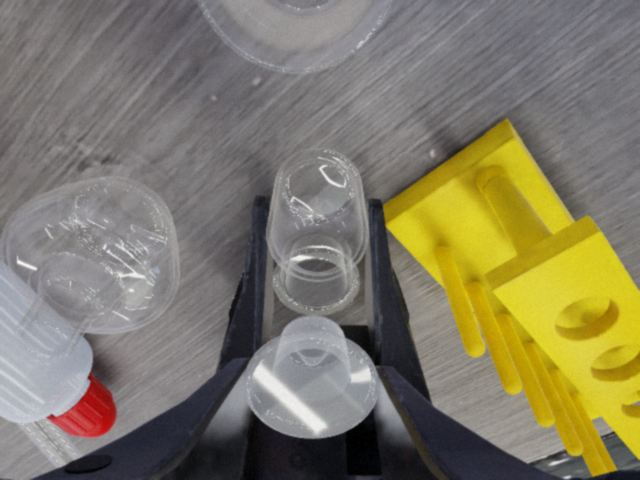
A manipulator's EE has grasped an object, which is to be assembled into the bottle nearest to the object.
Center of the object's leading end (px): x=312, y=342
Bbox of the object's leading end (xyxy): [280, 314, 345, 367]
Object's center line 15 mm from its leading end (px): x=311, y=373
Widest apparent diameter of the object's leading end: 66 px
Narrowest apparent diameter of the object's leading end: 53 px
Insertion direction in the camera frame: [0.01, -0.57, 0.82]
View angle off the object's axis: 38°
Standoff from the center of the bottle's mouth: 29.1 mm
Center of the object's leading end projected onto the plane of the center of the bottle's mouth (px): x=314, y=284
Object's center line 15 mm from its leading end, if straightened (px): x=311, y=379
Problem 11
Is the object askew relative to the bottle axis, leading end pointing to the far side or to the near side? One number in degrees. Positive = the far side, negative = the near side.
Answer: 9
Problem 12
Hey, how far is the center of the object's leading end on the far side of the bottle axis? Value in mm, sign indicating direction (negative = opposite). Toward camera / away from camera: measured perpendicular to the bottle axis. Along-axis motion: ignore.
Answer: -0.4
